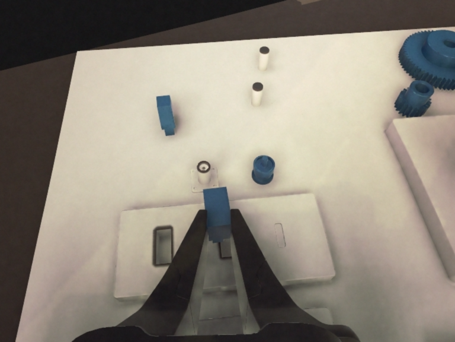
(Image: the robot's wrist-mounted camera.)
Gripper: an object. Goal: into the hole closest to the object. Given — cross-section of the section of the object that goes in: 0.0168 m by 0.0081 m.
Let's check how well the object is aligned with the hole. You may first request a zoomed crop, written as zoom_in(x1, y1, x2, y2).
zoom_in(170, 170, 270, 270)
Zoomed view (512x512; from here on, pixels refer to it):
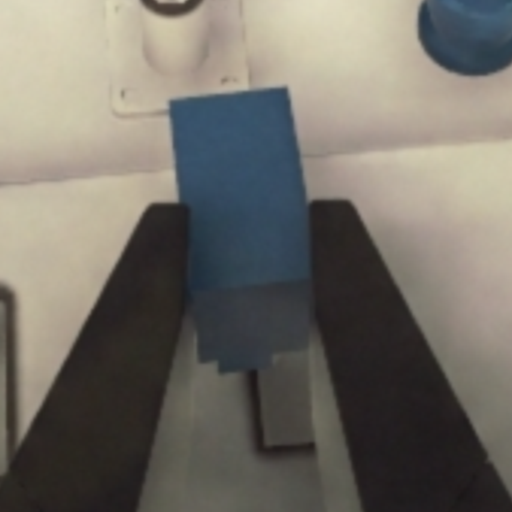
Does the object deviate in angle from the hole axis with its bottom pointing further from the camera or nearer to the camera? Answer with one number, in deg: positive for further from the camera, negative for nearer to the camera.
-1.3
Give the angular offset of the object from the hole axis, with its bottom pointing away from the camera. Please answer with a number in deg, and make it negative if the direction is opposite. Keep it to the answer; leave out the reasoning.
-1.3
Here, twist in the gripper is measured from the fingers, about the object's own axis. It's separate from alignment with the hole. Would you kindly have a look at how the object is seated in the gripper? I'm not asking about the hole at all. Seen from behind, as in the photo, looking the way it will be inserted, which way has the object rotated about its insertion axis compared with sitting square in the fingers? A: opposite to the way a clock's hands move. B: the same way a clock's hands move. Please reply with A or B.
A
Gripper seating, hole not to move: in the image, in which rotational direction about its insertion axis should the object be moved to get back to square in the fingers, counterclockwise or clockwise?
Clockwise
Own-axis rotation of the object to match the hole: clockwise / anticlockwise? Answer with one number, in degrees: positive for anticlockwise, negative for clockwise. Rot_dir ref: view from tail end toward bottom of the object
-1.9
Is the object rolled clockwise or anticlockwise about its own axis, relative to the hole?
Anticlockwise
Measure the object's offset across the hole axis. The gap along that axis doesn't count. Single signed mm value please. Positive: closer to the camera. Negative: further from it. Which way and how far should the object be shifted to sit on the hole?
5
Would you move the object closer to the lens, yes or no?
Yes
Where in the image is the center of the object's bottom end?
[244, 297]
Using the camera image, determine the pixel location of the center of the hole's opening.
[306, 353]
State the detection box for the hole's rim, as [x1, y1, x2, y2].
[249, 269, 366, 444]
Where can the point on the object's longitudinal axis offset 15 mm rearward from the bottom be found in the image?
[242, 237]
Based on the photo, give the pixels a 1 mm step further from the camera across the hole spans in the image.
8.7
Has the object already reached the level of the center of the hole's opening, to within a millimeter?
No
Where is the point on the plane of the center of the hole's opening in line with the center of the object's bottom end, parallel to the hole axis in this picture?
[245, 313]
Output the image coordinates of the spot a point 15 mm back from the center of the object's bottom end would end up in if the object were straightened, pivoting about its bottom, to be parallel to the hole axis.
[241, 240]
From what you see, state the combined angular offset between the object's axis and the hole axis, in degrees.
1.4°
